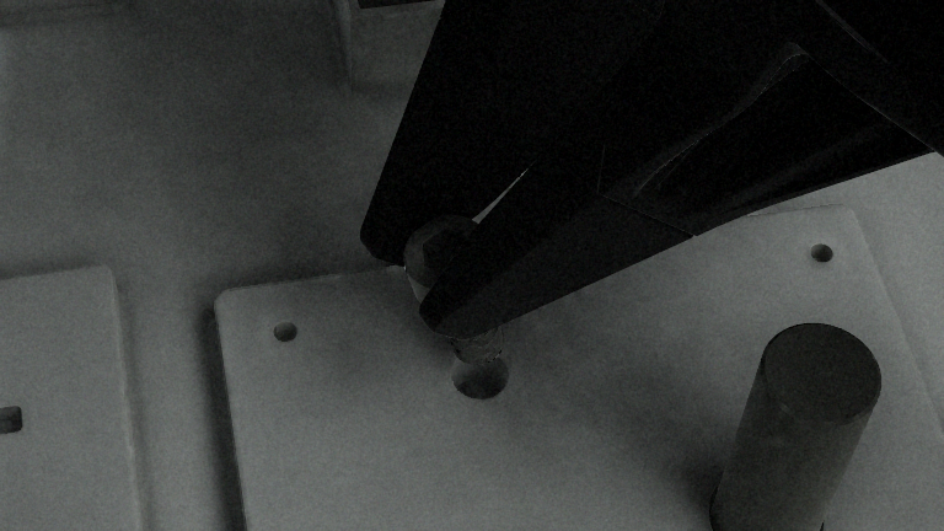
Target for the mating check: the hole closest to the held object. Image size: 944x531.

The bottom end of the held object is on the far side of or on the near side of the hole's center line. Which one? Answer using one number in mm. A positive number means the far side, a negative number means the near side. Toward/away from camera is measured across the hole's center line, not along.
1.7

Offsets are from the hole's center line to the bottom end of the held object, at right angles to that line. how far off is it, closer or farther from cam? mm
farther, 1.7 mm

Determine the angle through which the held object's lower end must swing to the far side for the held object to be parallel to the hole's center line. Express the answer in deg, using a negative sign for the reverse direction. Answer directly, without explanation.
-5

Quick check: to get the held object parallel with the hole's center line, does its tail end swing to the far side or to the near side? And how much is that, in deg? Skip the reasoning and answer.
Far side, 5°
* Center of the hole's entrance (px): [479, 374]
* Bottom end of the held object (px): [479, 343]
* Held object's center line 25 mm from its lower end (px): [450, 262]
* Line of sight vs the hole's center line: 32°
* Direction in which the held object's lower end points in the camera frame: [0.17, 0.50, 0.85]
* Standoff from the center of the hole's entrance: 6.2 mm
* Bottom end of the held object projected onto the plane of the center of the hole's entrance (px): [477, 364]
